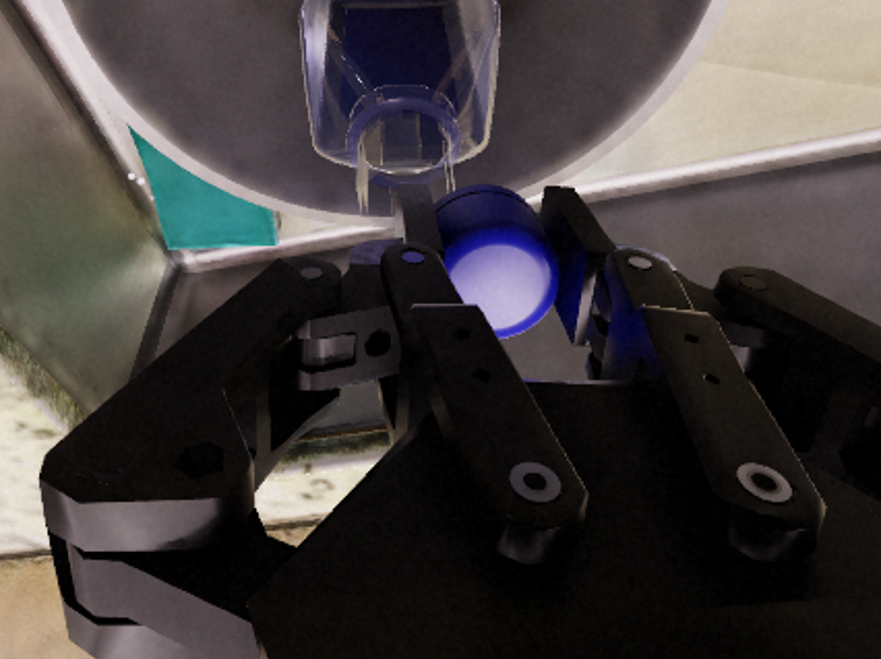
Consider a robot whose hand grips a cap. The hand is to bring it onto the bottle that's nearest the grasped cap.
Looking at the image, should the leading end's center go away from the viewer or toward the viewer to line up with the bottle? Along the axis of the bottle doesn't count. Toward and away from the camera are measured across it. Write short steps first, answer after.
Leading end at (479, 241), bottle at (406, 197)
Gap along the axis ≈ 7.8 mm
Pushed straight on, it lands at (475, 220)
Its miss has a component of 30.4 px away from the viewer
Scale that way ≈ 2.82 px/mm
Offset = 30.4 / 2.82 = 10.8 mm
So: toward
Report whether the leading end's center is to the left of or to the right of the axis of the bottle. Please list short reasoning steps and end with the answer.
Leading end at (479, 241), bottle at (406, 197)
Gap along the axis ≈ 7.8 mm
Pushed straight on, it lands at (475, 220)
Its miss has a component of 66.3 px to the right
Scale that way ≈ 3.88 px/mm
Offset = 66.3 / 3.88 = 17.1 mm
So: right
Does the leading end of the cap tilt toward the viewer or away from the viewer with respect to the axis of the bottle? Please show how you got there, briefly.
If it were straight, the cap would be seen about 46° from end-on
It's seen about 29° from end-on
Its back end leans 46 - 29 = 17° toward the viewer, so its leading end points away from the viewer
So: away
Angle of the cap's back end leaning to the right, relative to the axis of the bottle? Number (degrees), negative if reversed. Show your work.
Leading end at (479, 241)
20 mm back along its center line: (493, 282)
If it were straight, that would be at (489, 303)
The difference has a component of 5.1 px to the right
At about 4.39 px/mm, that's 5.1 / 4.39 = 1.2 mm
Its back end leans asin(1.2 / 20) = 3° that way, so its leading end points to the left
So: 3
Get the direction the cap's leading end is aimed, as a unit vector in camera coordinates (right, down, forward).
[-0.03, -0.37, 0.93]
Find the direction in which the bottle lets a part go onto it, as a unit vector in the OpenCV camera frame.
[-0.02, -0.64, 0.77]
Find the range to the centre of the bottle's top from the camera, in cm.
17.6 cm
